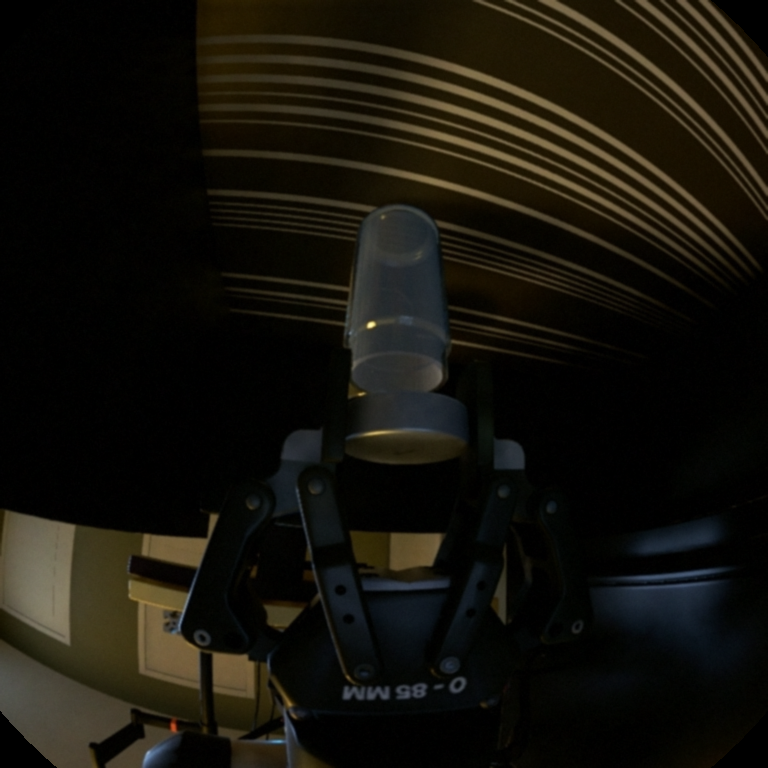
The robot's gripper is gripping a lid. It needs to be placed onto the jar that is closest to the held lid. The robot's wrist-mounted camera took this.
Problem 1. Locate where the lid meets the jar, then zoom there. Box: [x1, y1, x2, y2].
[290, 280, 530, 520]
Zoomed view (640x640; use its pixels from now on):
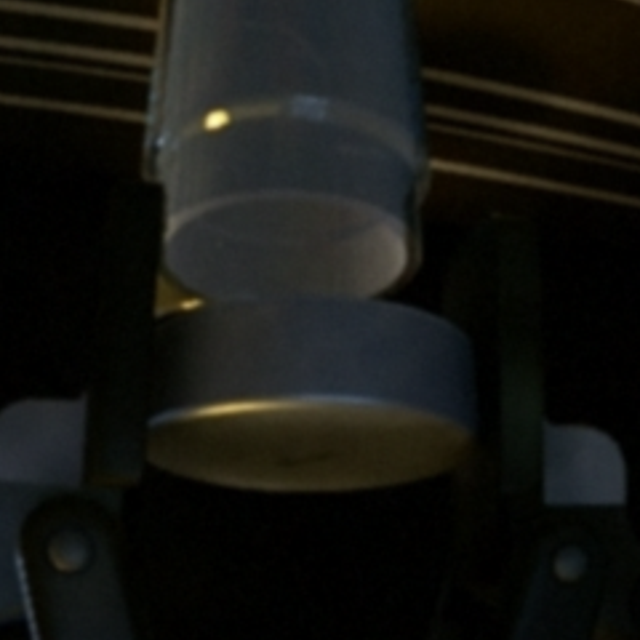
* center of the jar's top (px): (286, 193)
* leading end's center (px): (306, 361)
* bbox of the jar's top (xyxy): [145, 110, 426, 258]
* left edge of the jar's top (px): (146, 193)
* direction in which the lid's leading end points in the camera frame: [0.03, -0.91, 0.42]
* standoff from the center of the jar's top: 28.0 mm
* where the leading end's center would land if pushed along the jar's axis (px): (307, 181)
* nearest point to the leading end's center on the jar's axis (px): (283, 370)
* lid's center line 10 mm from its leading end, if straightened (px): (305, 433)
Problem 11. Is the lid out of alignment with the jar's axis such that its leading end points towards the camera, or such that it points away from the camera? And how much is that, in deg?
1 deg towards
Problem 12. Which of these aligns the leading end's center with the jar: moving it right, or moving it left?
left
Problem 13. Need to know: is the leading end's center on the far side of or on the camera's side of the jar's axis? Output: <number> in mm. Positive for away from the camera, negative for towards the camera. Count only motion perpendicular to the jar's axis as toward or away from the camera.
-3.4
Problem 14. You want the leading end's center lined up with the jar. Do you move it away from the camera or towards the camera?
away
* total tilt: 1 deg
